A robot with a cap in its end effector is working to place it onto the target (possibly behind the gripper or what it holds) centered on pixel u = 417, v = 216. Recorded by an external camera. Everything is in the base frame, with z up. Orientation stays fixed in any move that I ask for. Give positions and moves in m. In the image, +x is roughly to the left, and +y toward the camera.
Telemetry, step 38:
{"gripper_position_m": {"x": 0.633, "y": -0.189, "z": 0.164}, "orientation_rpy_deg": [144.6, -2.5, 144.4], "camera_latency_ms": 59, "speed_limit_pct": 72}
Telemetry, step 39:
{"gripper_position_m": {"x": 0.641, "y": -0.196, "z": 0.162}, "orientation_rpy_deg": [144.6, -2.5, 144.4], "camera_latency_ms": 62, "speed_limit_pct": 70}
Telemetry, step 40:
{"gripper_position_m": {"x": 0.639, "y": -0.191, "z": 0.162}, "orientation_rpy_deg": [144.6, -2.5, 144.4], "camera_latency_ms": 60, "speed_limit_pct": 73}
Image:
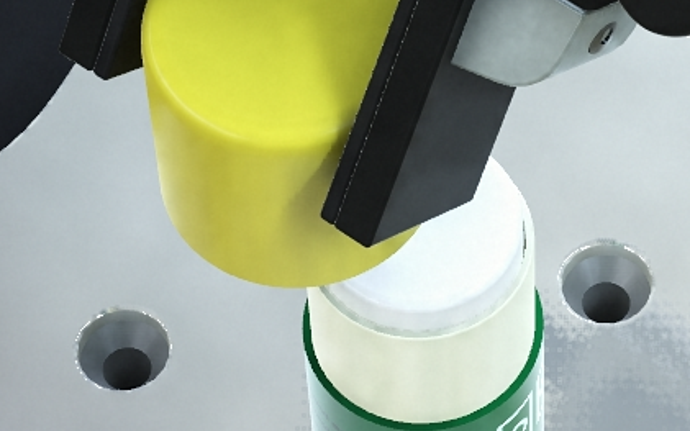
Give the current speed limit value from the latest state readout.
73%

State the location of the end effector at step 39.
{"x": 0.641, "y": -0.196, "z": 0.162}
